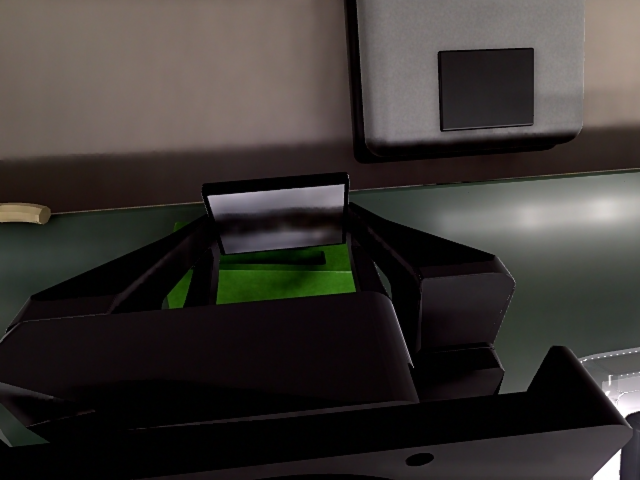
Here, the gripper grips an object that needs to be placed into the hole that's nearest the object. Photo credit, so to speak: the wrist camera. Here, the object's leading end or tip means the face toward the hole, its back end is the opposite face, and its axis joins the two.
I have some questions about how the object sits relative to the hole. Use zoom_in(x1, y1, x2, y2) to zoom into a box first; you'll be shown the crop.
zoom_in(110, 80, 420, 390)
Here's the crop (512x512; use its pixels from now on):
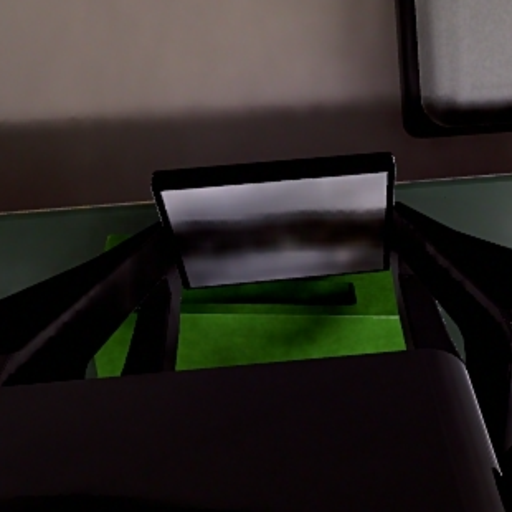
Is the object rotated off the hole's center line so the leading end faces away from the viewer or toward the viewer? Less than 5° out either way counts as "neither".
Away
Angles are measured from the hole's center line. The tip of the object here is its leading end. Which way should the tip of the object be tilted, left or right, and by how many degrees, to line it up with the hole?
Left, 9 degrees
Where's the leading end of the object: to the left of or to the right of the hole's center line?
Right
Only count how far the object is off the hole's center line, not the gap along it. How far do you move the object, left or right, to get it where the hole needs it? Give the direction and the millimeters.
9 mm left
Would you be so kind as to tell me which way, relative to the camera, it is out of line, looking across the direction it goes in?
Away from the camera
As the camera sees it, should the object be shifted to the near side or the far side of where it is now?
the near side
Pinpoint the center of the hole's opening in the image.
(249, 291)
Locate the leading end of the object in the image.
(287, 273)
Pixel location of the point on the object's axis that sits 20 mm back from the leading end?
(280, 214)
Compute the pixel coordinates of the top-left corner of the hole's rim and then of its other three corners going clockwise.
(139, 277), (353, 282), (357, 305), (133, 302)
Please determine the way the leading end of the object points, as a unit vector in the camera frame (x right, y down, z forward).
[0.02, 0.67, 0.74]
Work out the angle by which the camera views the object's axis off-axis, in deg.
42
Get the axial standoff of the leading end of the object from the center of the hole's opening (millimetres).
5
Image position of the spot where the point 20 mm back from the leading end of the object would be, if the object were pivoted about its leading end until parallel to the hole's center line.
(293, 208)
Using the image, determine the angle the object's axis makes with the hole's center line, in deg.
11
